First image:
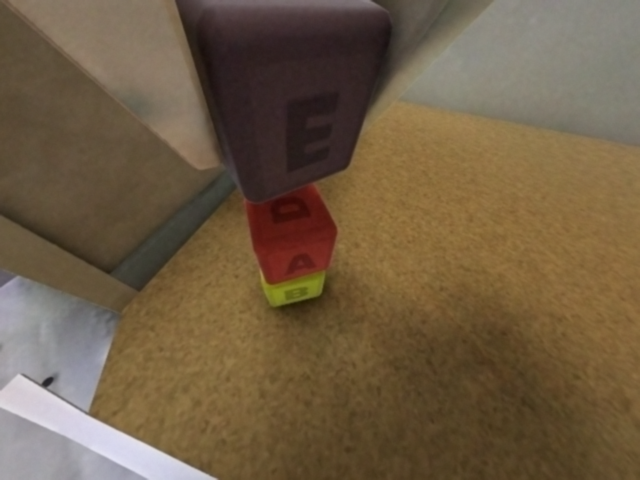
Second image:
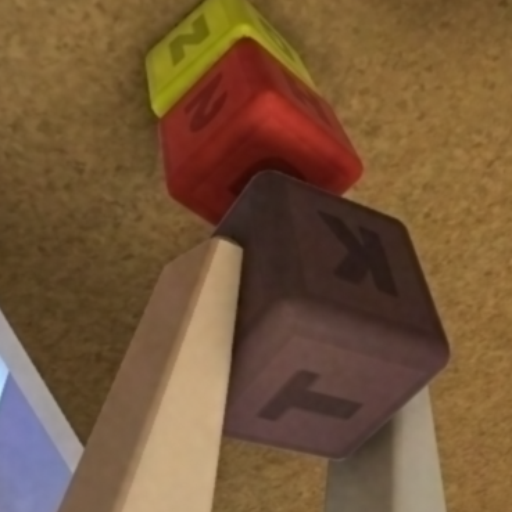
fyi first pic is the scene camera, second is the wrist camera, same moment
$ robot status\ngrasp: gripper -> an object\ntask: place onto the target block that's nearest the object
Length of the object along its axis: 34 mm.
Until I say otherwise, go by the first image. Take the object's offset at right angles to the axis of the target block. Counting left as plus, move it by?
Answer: -1.6 mm

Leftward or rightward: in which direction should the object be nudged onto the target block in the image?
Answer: Rightward

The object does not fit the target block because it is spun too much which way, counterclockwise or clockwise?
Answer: counterclockwise

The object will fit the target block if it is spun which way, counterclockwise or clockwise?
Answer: clockwise

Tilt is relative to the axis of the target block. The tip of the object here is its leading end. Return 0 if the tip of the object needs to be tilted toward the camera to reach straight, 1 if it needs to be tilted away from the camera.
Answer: 0

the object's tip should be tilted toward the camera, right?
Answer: yes

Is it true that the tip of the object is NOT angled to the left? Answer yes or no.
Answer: no

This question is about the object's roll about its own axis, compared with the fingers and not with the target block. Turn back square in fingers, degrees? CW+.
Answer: +6°

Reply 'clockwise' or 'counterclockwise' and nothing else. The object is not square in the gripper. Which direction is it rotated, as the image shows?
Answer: counterclockwise
